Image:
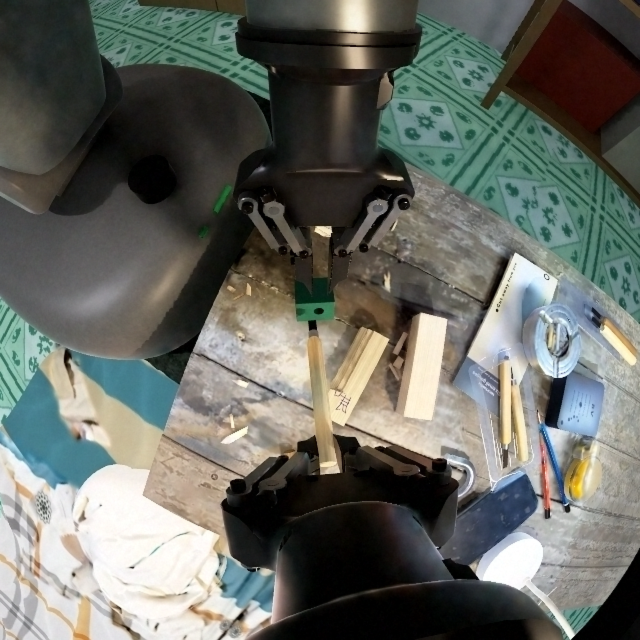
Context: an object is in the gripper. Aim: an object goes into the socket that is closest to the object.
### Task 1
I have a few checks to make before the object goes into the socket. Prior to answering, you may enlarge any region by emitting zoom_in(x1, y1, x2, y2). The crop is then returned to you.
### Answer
zoom_in(270, 270, 370, 370)
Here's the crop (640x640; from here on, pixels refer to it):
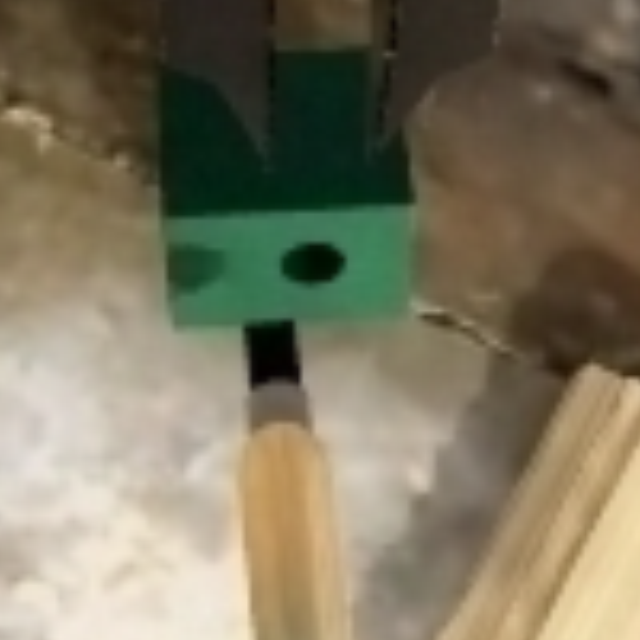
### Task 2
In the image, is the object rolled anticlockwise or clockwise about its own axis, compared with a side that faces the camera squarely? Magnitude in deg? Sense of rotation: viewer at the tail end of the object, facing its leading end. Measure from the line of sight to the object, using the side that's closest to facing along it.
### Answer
Can't tell exactly from this view: somewhere between 13 degrees clockwise and 26 degrees anticlockwise. A closer look or another angle would help.
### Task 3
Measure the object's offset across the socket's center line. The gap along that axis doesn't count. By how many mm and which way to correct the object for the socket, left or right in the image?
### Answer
6.7 mm right
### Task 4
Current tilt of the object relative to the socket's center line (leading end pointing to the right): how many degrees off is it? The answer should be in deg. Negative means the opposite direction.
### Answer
-1
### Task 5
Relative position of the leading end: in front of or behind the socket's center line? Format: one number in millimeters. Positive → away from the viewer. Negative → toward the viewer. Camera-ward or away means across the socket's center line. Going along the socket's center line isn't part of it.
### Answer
-2.8
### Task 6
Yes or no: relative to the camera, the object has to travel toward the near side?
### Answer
No
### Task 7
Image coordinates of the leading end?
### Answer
(268, 320)
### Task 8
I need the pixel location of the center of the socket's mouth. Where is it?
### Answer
(312, 264)
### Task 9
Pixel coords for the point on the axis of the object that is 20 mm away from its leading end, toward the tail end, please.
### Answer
(281, 438)
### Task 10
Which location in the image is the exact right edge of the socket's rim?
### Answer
(345, 261)
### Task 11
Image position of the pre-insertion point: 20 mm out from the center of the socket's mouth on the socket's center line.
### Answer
(323, 379)
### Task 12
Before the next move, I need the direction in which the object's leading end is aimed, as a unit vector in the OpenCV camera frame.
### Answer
[-0.10, -0.77, 0.63]
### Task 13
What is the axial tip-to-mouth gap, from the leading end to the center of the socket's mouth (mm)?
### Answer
11.4
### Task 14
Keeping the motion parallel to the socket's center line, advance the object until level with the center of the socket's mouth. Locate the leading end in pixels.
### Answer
(263, 255)
